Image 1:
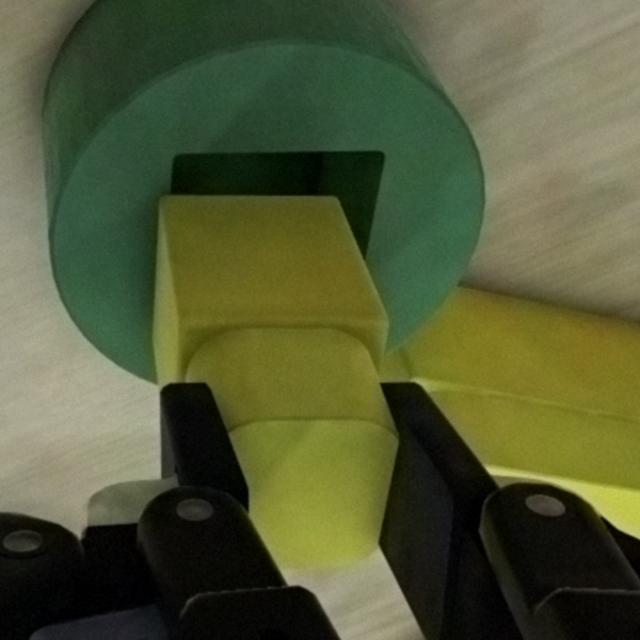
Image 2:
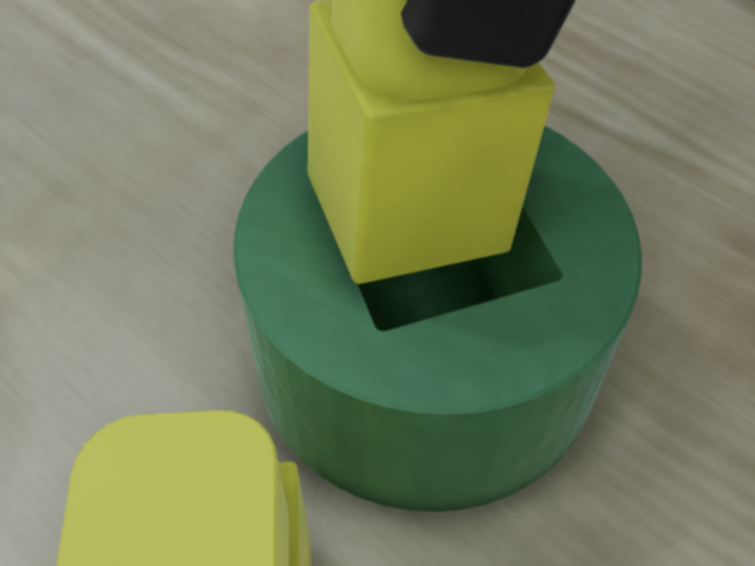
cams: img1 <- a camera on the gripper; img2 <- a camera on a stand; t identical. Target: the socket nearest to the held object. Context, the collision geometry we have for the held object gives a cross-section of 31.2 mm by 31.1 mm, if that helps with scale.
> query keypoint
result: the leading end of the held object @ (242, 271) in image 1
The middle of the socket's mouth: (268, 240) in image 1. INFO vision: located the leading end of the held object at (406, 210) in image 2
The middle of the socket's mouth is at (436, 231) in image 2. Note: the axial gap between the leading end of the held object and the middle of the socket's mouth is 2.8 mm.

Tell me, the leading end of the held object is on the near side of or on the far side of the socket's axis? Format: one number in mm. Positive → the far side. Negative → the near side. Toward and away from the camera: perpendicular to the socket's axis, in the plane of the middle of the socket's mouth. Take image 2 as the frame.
+2.6
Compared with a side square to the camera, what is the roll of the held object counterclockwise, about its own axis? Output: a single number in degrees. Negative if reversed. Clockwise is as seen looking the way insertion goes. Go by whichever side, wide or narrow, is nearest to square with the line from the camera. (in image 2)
+26
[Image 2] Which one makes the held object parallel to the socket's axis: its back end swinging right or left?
Left
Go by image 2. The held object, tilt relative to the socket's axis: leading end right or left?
Left
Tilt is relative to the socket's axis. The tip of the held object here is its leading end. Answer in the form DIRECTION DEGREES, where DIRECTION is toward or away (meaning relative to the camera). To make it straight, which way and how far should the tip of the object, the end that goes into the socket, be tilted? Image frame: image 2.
away 4
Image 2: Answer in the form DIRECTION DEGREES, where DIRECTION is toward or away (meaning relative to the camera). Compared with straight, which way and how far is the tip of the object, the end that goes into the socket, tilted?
toward 4
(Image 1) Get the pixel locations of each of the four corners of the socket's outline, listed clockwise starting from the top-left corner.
(173, 153), (386, 150), (353, 317), (161, 323)
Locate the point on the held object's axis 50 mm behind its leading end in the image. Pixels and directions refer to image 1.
(289, 456)
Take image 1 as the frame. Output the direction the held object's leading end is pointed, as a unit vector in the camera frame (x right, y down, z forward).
[-0.05, -0.53, 0.84]
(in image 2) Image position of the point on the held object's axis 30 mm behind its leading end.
(423, 82)
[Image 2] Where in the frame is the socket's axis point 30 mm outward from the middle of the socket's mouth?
(447, 114)
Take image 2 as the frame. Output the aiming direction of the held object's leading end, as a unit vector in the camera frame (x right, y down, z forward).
[-0.07, 0.65, 0.76]
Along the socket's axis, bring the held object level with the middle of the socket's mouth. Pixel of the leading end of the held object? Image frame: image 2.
(405, 219)
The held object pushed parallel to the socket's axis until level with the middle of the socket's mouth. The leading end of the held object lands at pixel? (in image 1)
(239, 262)
